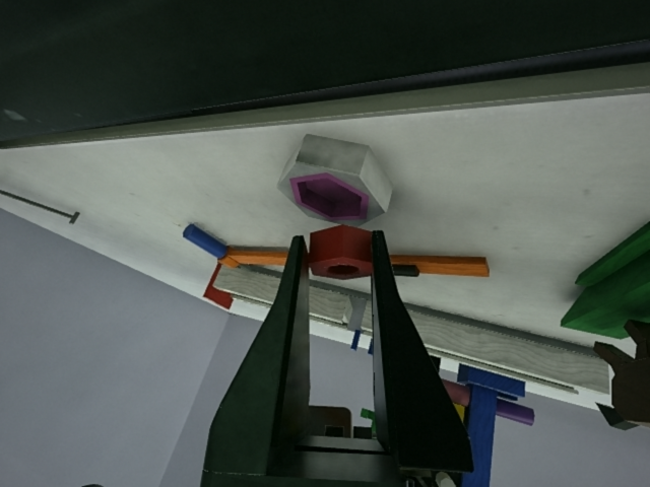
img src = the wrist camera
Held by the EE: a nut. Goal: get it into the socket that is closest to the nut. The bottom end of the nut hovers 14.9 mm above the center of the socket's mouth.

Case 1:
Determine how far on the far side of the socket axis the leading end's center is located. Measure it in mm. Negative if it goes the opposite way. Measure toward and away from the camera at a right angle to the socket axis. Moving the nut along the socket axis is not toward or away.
3.8
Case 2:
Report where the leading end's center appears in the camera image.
(343, 239)
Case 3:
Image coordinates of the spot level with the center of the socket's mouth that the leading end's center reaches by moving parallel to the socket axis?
(352, 211)
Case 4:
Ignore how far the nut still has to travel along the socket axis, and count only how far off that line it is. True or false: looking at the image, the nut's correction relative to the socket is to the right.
False
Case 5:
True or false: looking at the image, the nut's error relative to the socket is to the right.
True
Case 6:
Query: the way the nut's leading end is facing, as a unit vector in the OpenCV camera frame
[0.03, -0.93, 0.38]
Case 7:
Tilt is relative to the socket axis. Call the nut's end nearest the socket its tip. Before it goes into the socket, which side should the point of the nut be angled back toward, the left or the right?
It should be angled back toward the right.
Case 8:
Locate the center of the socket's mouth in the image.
(329, 199)
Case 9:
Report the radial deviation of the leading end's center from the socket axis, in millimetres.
12.0 mm
